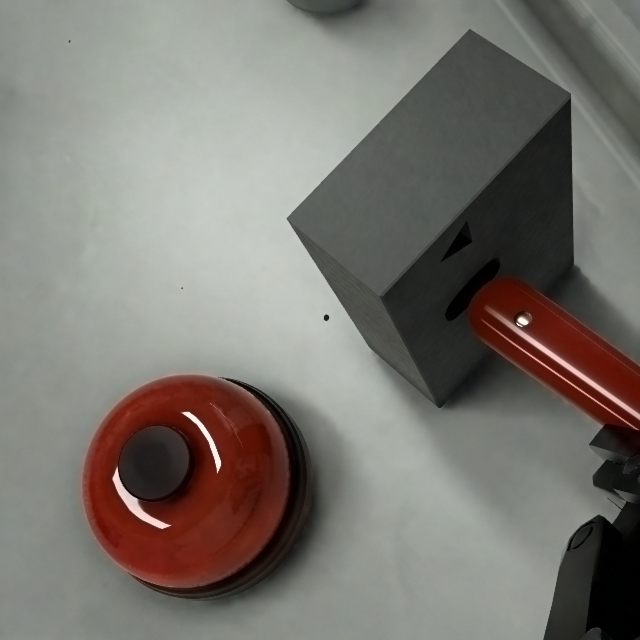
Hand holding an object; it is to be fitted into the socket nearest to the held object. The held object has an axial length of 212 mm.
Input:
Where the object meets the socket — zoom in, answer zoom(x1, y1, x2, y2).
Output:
zoom(350, 140, 640, 430)
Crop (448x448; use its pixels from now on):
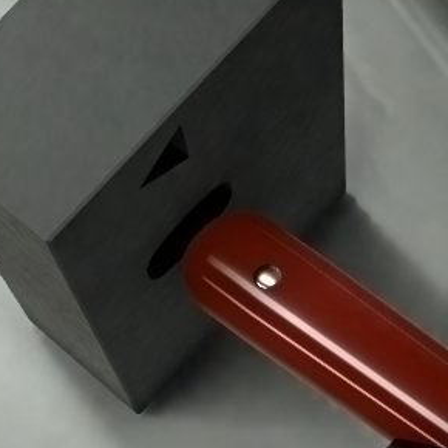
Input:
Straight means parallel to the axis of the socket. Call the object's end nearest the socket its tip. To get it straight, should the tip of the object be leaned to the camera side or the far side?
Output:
Lean it 9° to the camera side.
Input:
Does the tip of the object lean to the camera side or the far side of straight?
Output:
It leans to the far side, by 9°.
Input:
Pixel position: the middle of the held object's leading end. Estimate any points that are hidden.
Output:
(198, 237)
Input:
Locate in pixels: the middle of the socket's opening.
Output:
(190, 231)
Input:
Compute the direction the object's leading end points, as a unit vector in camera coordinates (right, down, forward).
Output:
[-0.63, -0.54, 0.56]
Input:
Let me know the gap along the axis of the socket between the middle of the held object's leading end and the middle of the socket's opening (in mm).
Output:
1.9
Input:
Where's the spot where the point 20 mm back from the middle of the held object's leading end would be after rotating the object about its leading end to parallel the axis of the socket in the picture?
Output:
(288, 308)
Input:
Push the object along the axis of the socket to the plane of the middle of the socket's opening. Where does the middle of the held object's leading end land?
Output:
(190, 231)
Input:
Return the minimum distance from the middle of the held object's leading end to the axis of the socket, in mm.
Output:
0.2
